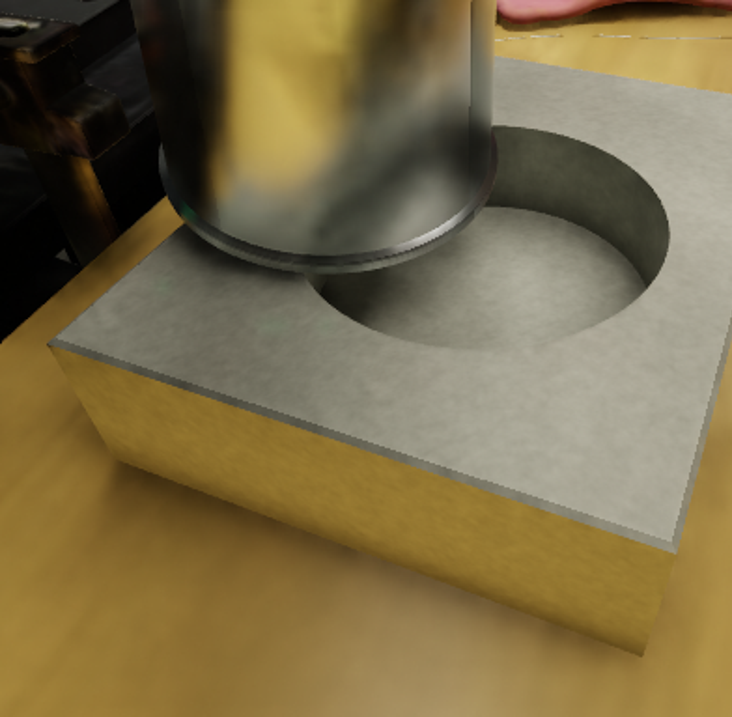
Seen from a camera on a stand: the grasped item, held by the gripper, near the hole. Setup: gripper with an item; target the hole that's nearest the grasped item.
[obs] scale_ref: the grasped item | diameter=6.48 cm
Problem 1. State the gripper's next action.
Swing the item's rear end 5° to the left and 8° away from the viewer, pivoting on its bottom. Move the item 27.1 mm to the right and 17.5 mm toward the viewer. Then slide it straight in.
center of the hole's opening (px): (481, 218)
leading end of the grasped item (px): (333, 152)
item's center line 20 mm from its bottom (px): (325, 60)
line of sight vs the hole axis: 55°
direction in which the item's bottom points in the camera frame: [-0.08, 0.59, 0.80]
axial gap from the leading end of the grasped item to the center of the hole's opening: 6.1 mm
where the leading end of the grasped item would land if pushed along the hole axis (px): (338, 179)
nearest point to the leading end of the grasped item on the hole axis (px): (481, 190)
